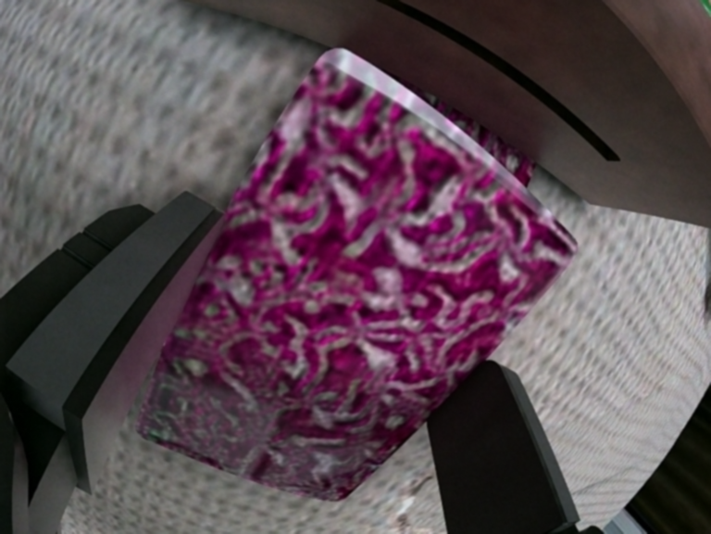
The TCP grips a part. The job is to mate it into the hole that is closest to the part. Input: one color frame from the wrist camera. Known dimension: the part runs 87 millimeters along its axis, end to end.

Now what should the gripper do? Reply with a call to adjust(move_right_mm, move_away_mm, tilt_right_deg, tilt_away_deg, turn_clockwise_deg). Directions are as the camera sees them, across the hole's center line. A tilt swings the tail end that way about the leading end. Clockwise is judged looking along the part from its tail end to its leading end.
adjust(-2.1, -3.9, 11, -2, 0)

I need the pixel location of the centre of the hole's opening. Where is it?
[505, 66]

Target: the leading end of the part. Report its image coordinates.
[486, 152]

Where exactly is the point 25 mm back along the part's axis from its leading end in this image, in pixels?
[396, 279]

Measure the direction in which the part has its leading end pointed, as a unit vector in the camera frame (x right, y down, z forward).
[0.55, -0.80, -0.24]

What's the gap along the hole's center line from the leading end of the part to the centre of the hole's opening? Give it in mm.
14 mm

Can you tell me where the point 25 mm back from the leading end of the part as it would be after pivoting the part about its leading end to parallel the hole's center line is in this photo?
[422, 297]

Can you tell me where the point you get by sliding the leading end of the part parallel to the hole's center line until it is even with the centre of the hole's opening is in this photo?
[513, 82]

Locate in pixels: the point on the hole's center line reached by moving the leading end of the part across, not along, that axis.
[476, 139]

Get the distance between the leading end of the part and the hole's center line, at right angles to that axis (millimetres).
4 mm
